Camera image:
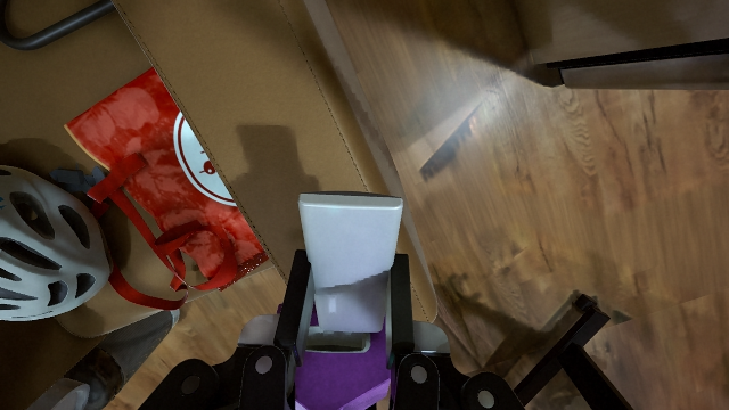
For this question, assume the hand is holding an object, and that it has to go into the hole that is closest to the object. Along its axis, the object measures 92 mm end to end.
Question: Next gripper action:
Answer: Shift the object 11.2 mm left and 3.2 mm to the near side. Then slide it straight in.
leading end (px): (350, 325)
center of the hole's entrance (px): (330, 338)
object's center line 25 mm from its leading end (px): (350, 302)
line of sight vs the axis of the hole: 22.1°
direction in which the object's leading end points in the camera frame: [-0.03, 0.70, 0.71]
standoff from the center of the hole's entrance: 5.5 mm
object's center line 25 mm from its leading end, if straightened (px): (350, 302)
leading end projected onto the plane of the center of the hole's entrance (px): (350, 329)
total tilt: 0.7°
